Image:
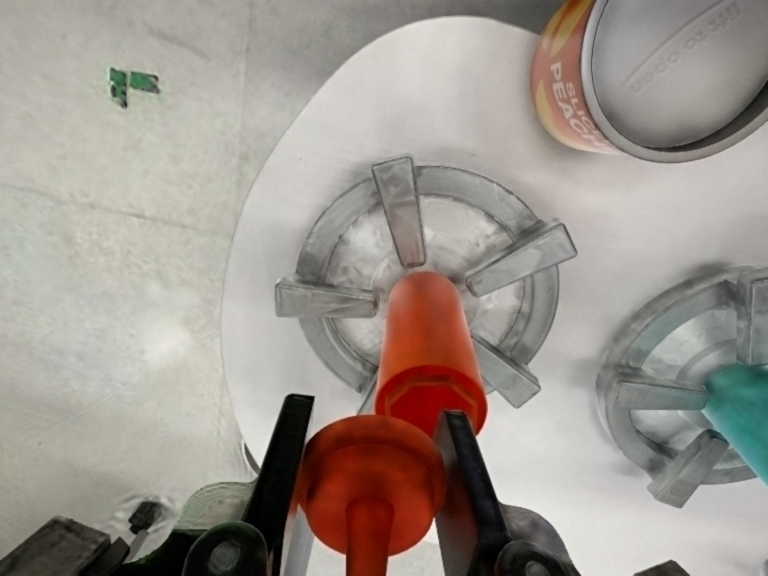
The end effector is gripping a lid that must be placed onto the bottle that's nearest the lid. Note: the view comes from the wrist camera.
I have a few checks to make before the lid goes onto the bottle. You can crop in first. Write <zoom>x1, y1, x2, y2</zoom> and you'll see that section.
<zoom>140, 186, 530, 576</zoom>
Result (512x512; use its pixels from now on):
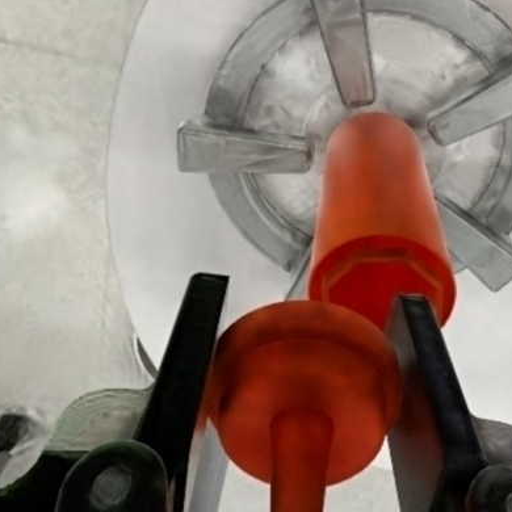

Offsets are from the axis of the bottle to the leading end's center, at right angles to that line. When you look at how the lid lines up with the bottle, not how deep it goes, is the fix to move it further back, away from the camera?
Yes

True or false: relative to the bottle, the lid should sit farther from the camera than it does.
True

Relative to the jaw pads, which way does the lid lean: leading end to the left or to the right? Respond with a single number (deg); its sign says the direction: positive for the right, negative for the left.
1

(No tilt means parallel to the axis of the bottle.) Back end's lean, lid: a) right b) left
a

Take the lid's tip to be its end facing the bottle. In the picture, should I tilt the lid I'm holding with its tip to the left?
No

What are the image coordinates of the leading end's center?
(303, 375)

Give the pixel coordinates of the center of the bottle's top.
(382, 307)

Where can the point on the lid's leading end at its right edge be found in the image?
(399, 373)

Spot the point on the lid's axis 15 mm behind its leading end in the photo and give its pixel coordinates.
(303, 449)

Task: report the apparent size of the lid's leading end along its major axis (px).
191 px

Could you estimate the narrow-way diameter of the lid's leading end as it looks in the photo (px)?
148 px

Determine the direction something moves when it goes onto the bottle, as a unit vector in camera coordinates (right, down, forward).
[0.05, -0.37, 0.93]

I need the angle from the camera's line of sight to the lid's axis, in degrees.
45°

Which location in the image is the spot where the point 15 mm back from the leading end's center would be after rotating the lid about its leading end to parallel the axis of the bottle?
(296, 450)

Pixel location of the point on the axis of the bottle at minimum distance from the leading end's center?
(389, 398)

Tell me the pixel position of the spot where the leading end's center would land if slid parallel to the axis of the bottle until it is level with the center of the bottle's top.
(312, 287)
